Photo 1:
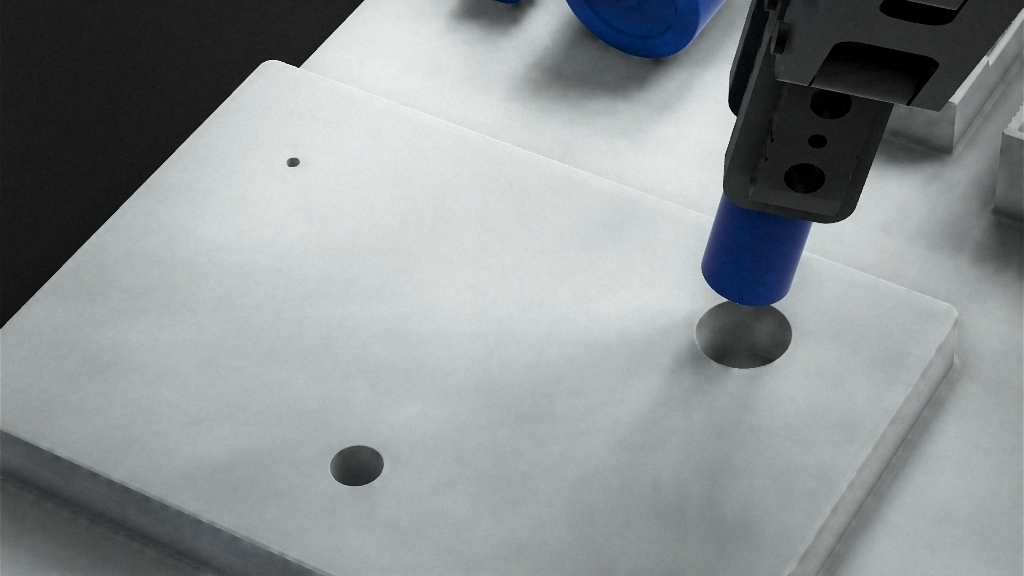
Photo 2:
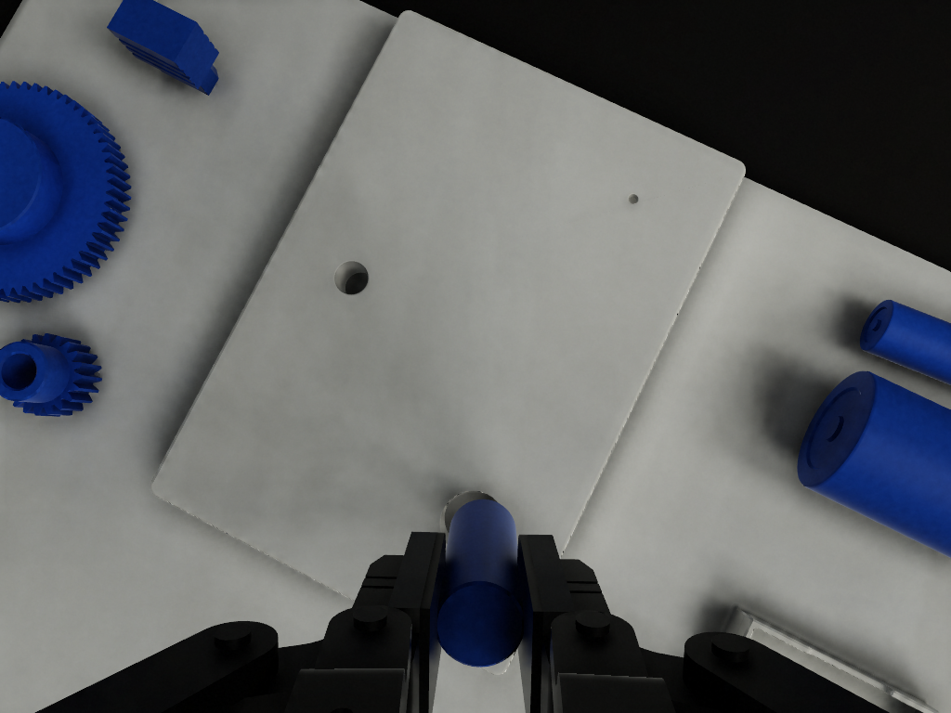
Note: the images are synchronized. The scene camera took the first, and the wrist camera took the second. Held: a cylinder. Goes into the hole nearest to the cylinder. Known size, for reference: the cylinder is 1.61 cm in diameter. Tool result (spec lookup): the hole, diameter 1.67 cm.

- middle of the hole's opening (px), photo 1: (743, 333)
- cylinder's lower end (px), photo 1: (745, 274)
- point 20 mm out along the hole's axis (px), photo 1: (744, 252)
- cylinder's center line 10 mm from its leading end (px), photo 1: (759, 234)
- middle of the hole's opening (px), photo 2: (473, 524)
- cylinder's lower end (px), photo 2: (482, 530)
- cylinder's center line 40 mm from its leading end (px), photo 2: (480, 603)
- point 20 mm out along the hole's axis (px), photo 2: (469, 534)
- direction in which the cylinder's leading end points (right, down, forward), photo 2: [0.02, -0.11, 0.99]
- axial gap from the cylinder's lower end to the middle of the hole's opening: 11.7 mm
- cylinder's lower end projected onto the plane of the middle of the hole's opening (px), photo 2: (483, 525)
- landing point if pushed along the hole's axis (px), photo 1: (744, 321)

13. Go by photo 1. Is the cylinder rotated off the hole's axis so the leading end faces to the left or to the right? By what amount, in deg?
left, 12.4°

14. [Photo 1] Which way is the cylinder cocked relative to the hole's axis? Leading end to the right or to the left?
left

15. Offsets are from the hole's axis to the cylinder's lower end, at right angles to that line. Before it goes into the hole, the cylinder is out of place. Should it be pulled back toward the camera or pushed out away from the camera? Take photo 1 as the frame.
Pulled back

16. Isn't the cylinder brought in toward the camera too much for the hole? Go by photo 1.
No
